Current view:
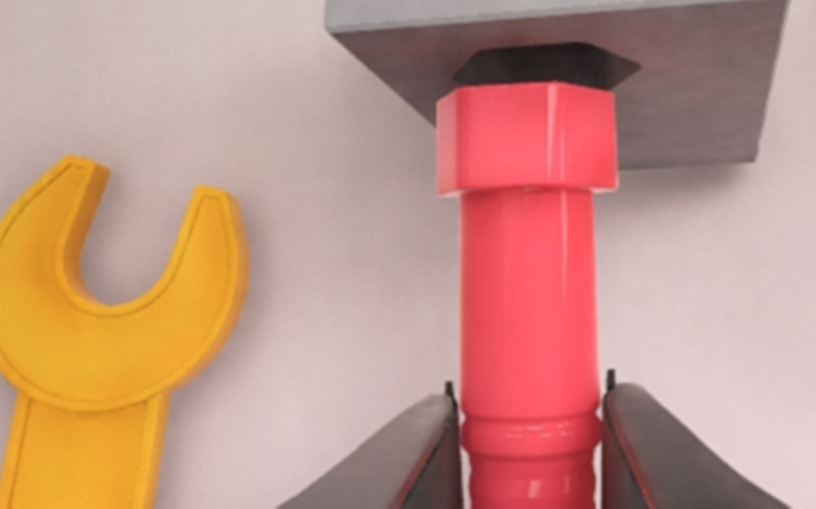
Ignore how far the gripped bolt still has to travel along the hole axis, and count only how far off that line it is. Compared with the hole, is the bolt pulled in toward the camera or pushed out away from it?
Pulled in

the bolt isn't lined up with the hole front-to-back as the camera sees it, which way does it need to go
back, away from the camera

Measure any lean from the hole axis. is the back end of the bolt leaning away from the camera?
yes

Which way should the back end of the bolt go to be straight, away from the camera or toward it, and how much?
Toward the camera, 7 degrees.

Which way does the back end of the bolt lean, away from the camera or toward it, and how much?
Away from the camera, 7 degrees.

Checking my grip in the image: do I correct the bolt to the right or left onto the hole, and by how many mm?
Right, 2.6 mm
